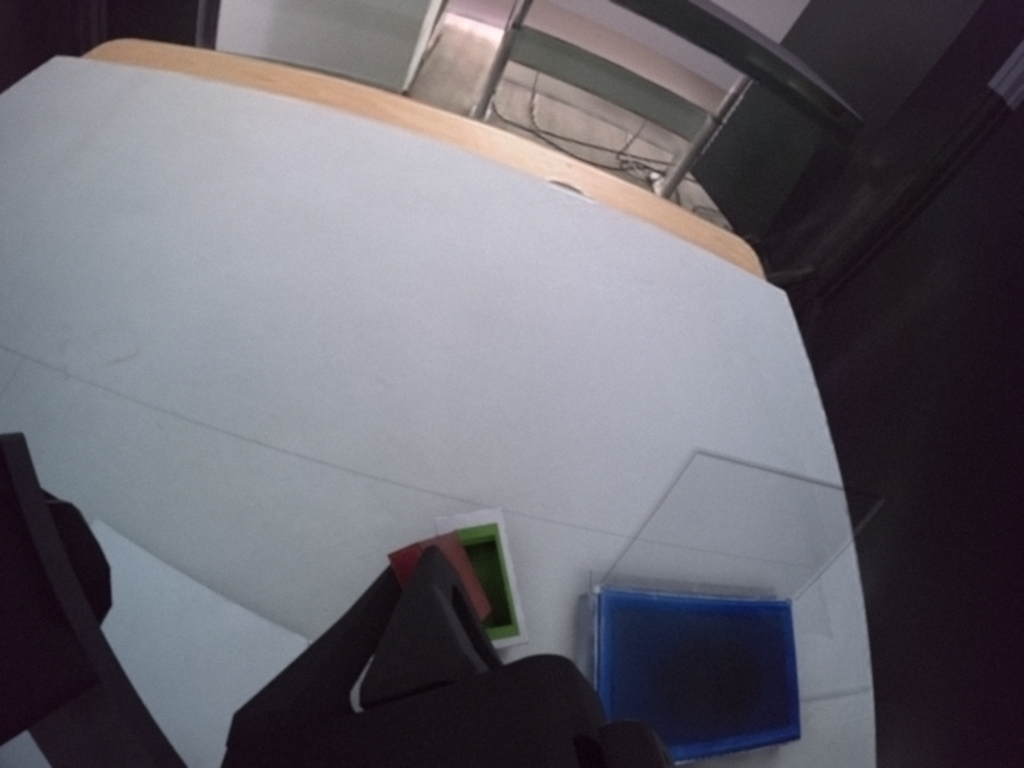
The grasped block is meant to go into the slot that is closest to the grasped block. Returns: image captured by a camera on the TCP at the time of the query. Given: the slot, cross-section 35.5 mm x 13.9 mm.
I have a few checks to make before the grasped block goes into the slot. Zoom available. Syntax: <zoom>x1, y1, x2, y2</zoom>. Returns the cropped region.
<zoom>370, 470, 550, 650</zoom>
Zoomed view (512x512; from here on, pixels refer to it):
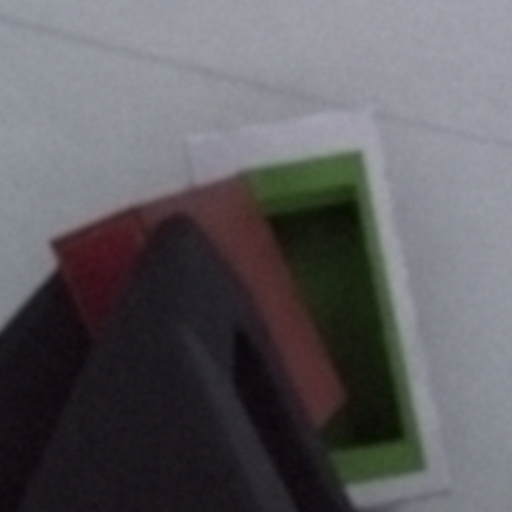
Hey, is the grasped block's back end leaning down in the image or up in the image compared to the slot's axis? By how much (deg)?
Unclear from this view: probably between 6° down and 47° down. I'd look again from closer, or from another side.
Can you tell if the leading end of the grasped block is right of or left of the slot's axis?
left
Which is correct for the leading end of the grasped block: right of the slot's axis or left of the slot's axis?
left
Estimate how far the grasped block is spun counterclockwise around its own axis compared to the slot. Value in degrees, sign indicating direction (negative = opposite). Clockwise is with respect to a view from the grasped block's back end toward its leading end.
12
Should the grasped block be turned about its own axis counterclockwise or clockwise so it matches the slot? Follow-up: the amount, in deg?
12° clockwise
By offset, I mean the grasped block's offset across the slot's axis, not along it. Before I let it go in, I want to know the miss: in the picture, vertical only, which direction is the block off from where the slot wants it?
Up
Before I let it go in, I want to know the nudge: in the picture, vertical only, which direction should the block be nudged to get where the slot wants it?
Down
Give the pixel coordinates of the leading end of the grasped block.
[261, 298]
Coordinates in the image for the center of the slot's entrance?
[329, 320]
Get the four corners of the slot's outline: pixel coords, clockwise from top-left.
[253, 199], [356, 181], [408, 441], [302, 461]
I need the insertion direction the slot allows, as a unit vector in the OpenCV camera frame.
[-0.02, 0.43, 0.90]
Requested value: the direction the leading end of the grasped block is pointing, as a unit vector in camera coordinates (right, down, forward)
[0.17, 0.19, 0.97]
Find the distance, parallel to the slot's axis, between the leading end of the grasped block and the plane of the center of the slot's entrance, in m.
Unclear when looking along the axis: roughly 0.0000 to 0.0140 m. A side view would settle it.
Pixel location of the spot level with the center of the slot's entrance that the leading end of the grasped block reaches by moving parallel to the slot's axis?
[264, 300]
